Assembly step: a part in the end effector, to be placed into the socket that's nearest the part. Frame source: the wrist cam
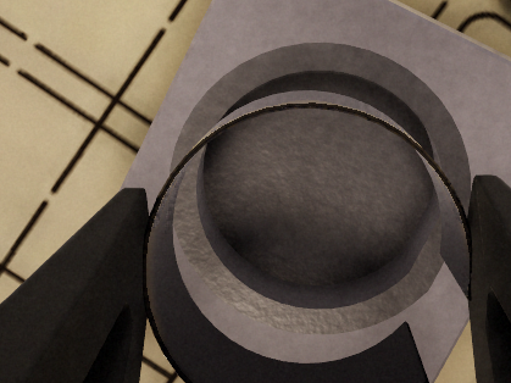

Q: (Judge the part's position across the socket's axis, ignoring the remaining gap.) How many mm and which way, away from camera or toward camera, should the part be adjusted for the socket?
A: 2.8 mm away from the camera.
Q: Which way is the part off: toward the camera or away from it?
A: Toward the camera, 2.8 mm.
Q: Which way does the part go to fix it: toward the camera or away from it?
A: Away from the camera, 2.8 mm.
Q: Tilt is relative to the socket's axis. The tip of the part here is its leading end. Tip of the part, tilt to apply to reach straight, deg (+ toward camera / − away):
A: 7.2°
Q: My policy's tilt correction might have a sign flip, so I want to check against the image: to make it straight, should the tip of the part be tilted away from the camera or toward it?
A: The tip should be tilted toward the camera.
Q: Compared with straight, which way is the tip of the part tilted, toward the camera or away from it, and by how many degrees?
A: Away from the camera, 7.2°
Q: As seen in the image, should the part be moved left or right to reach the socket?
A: Right
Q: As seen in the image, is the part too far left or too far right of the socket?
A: Too far left
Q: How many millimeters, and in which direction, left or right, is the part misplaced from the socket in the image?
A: 2.4 mm, left
